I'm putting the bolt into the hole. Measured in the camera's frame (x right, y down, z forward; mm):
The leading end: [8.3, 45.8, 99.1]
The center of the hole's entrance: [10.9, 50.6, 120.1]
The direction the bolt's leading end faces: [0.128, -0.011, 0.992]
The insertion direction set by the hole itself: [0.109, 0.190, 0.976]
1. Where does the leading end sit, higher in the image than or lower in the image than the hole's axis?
Higher
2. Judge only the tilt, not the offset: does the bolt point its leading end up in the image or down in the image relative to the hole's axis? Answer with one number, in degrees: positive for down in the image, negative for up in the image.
-12
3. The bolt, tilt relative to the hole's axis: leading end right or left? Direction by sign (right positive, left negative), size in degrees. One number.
+1
